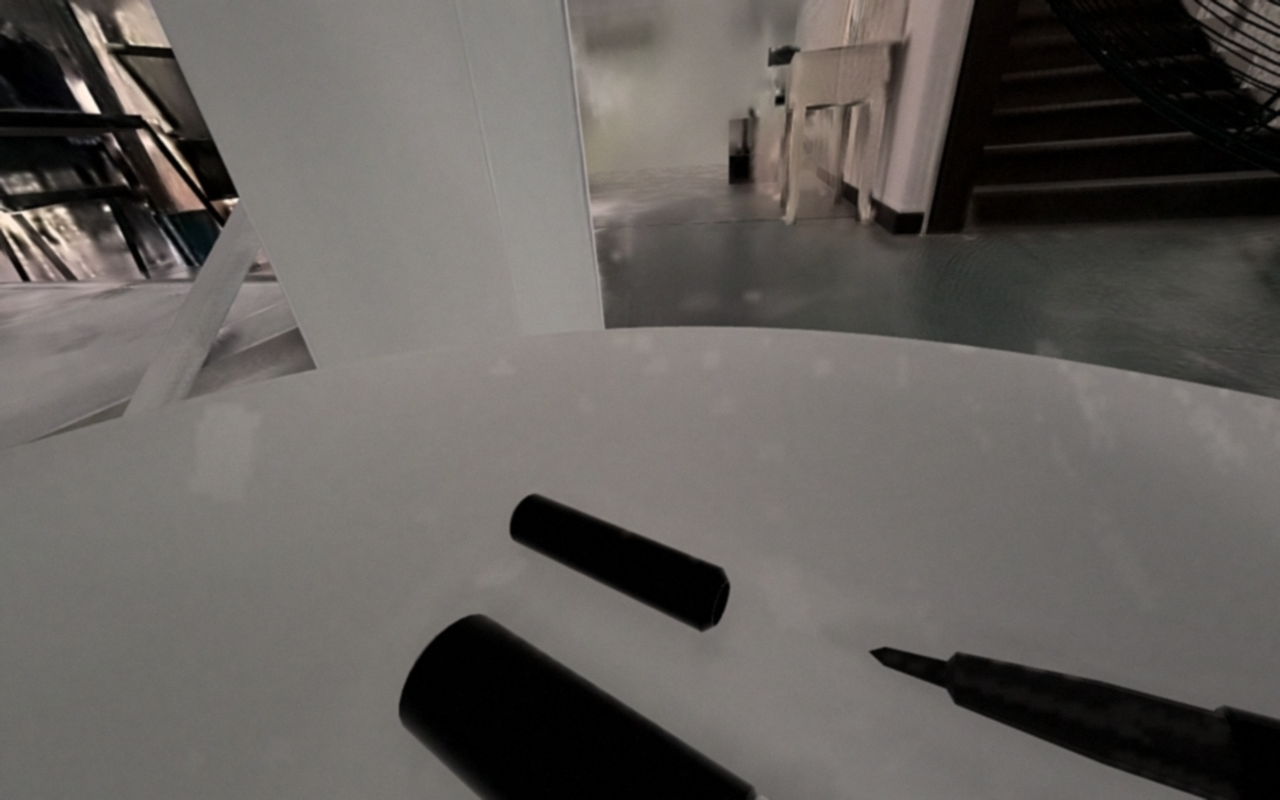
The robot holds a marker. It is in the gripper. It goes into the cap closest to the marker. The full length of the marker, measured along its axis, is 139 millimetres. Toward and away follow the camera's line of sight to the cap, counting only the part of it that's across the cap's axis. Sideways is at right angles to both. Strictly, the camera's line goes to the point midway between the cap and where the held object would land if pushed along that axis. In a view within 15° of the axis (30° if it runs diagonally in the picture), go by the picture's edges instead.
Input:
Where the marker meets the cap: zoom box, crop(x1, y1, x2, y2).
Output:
crop(650, 220, 1230, 800)
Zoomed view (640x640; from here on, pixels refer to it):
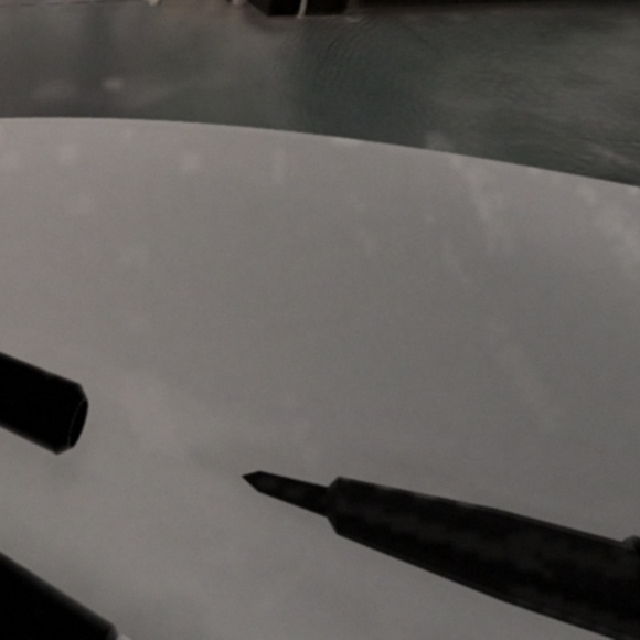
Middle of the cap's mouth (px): (78,423)
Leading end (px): (241,475)
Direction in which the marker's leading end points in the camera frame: [-0.79, 0.00, 0.61]
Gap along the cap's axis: 20.8 mm
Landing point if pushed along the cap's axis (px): (84,409)
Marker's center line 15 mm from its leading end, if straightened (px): (389,539)
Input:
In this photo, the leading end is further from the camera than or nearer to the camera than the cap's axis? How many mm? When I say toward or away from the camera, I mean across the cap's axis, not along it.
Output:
0.5 mm further
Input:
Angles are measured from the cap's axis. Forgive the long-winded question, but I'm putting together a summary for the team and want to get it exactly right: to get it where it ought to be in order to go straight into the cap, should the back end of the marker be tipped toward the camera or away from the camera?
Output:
Away
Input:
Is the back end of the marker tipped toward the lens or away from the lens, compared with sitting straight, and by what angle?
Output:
Toward the lens, 12°
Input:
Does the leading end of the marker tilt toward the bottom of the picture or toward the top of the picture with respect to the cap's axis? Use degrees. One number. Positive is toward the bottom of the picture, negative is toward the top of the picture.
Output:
7
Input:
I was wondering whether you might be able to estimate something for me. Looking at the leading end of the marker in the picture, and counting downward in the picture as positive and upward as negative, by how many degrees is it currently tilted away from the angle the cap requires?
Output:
+7°
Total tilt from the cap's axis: 14°
